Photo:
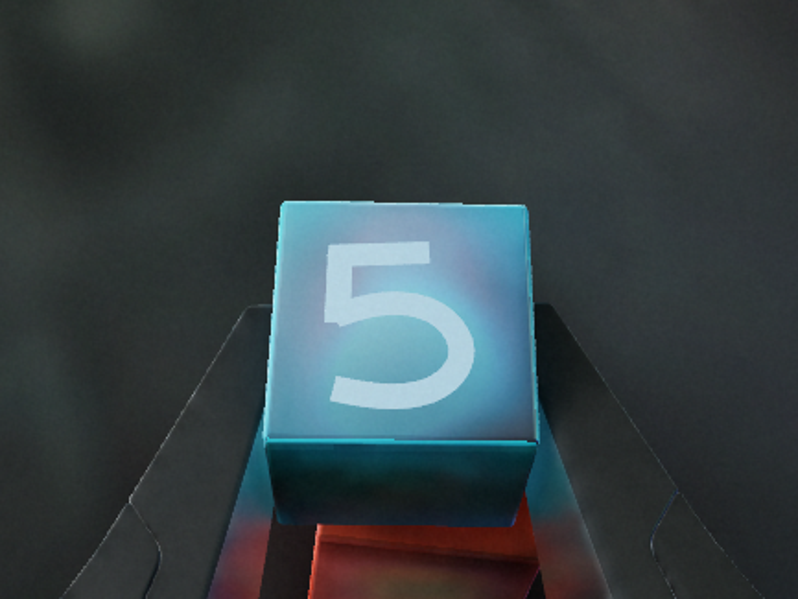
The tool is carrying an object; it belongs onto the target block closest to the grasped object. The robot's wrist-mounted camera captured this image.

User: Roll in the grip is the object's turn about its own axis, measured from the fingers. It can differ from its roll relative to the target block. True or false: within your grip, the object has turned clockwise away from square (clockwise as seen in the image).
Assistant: True
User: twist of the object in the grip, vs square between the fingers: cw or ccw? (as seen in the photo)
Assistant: cw
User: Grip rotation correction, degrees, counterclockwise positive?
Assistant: +2°
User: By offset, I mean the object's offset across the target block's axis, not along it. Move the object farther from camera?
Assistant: Yes
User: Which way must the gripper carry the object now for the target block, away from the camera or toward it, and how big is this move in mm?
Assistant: Away from the camera, 1.4 mm.
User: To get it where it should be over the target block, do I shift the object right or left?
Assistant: right
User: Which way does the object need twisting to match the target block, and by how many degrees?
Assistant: Clockwise, 4°
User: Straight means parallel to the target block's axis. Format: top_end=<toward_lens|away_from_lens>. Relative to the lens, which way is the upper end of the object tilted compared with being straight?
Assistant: top_end=toward_lens
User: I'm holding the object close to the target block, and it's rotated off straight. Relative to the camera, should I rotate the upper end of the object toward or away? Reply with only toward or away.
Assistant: away
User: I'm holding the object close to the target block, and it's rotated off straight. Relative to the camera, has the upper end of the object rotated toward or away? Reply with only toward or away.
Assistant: toward
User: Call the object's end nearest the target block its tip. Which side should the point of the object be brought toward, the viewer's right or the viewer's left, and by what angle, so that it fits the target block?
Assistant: The viewer's left, 3°
